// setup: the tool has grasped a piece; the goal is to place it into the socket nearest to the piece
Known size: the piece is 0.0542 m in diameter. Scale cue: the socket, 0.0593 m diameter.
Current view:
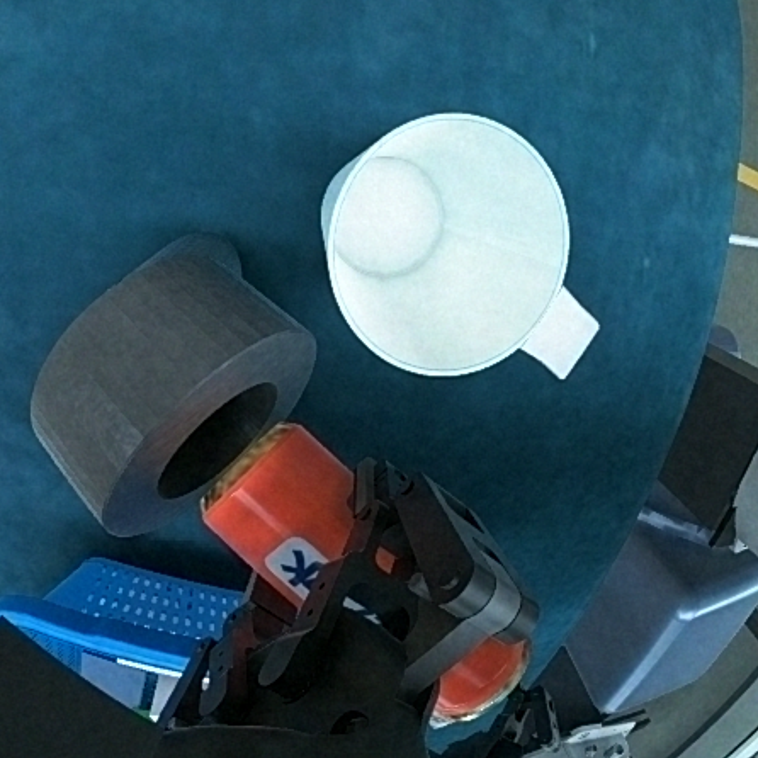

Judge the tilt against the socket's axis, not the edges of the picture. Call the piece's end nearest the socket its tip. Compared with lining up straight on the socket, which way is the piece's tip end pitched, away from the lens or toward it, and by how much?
Toward the lens, 13°
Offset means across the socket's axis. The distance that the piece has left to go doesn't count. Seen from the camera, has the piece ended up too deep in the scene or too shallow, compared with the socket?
Too deep
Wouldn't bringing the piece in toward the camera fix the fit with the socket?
Yes
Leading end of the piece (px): (240, 461)
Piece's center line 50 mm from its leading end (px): (330, 545)
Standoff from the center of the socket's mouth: 5 mm
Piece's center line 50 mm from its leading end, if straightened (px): (331, 547)
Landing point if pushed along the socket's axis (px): (231, 453)
